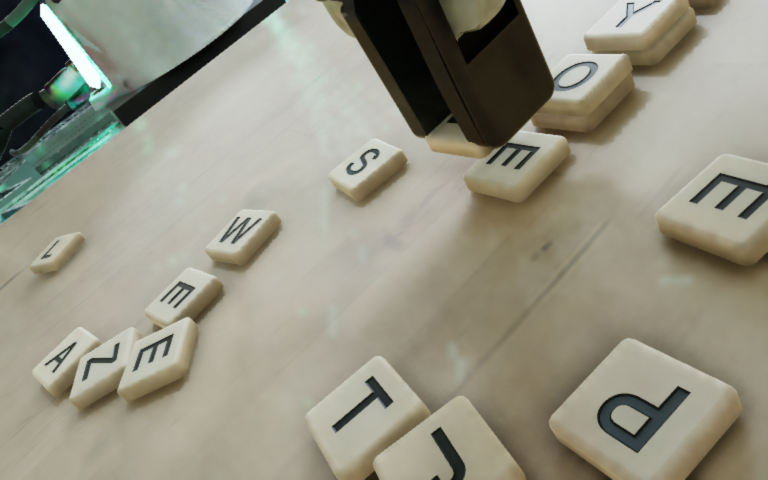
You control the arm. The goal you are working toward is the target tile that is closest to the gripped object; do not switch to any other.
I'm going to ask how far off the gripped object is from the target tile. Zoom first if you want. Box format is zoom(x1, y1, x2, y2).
zoom(400, 80, 610, 290)
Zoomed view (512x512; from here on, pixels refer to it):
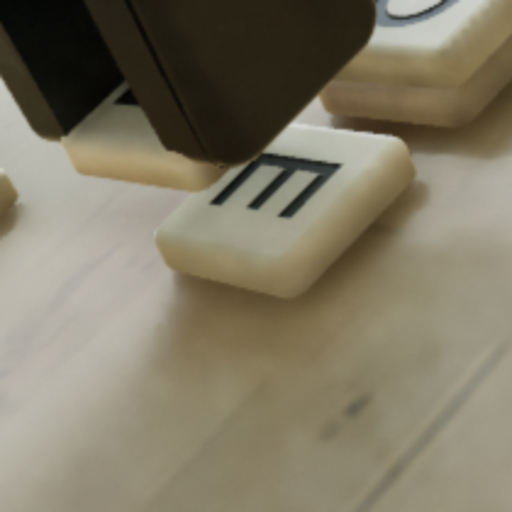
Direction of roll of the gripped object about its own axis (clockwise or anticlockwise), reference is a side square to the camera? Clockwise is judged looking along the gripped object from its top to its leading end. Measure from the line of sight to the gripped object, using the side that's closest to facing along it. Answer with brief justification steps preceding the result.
Across its leading end, its midline runs from [134, 184] to [266, 56]
Square to the camera, that would run from [109, 168] to [295, 69]
So it's rolled about 34° anticlockwise
=> Anticlockwise
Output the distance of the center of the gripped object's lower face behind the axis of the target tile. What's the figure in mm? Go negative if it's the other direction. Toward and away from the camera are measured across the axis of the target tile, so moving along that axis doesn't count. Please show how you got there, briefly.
Leading end at [201, 119], target tile at [271, 185]
Gap along the axis ≈ 10.2 mm
Pushed straight on, it lands at [244, 205]
Its miss has a component of 5.1 px toward the viewer
Scale that way ≈ 5.33 px/mm
Offset = 5.1 / 5.33 = 1.0 mm
=> -1.0
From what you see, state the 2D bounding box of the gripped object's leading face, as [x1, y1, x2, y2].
[70, 53, 341, 196]
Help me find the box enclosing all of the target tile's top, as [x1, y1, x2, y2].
[142, 114, 409, 267]
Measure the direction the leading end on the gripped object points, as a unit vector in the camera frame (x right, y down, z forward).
[0.48, 0.72, 0.51]
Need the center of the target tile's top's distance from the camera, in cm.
16.0 cm
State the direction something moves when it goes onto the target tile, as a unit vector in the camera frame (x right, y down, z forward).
[0.48, 0.71, 0.52]
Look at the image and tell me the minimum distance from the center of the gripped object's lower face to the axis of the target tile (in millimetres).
3.2 mm
